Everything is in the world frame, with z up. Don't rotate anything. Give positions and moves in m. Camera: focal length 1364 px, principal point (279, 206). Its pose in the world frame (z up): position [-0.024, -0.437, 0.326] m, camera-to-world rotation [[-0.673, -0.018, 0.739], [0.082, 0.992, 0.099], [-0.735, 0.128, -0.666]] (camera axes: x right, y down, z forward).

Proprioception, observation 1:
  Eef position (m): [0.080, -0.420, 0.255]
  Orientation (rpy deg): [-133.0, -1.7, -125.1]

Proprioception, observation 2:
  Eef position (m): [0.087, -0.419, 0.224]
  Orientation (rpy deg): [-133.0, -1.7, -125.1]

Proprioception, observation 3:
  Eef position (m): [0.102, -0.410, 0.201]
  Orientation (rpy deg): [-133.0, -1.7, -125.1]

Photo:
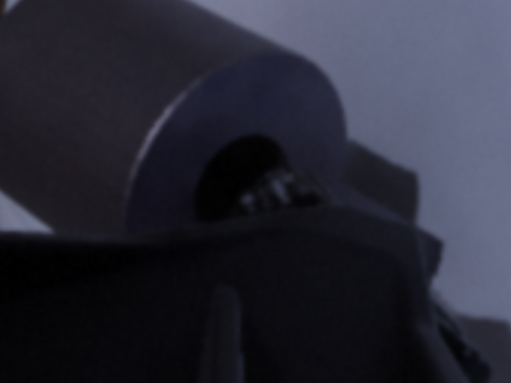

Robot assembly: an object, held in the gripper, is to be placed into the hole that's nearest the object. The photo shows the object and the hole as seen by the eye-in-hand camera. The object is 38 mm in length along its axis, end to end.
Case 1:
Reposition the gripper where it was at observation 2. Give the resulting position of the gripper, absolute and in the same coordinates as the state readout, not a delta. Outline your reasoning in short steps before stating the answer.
Now at [0.102, -0.410, 0.201]
Move by [-0.015, -0.009, 0.023]
x: 0.102 - 0.015 = 0.087
y: -0.410 - 0.009 = -0.419
z: 0.201 + 0.023 = 0.224
Final answer: [0.087, -0.419, 0.224]
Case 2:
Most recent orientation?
[-133.0, -1.7, -125.1]
